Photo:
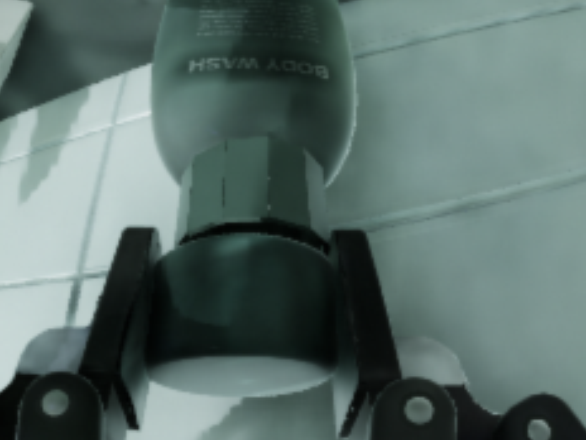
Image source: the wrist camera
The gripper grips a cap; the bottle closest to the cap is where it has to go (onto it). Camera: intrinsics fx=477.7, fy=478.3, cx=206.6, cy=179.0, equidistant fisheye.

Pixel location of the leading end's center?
[244, 272]

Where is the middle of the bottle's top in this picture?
[252, 259]

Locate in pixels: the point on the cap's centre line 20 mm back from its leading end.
[242, 363]

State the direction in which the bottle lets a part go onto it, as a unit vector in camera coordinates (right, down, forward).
[0.05, -0.79, 0.61]

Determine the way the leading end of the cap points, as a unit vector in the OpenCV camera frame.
[0.06, -0.79, 0.62]

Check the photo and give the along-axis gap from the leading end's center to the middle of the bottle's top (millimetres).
1.9 mm

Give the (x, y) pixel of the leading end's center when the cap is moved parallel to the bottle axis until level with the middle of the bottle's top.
[244, 264]

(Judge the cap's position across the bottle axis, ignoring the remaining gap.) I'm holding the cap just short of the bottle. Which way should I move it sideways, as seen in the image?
Right.

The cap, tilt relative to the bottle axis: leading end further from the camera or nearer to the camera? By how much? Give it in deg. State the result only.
further, 1°

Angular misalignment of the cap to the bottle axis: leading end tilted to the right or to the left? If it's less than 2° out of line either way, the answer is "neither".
neither
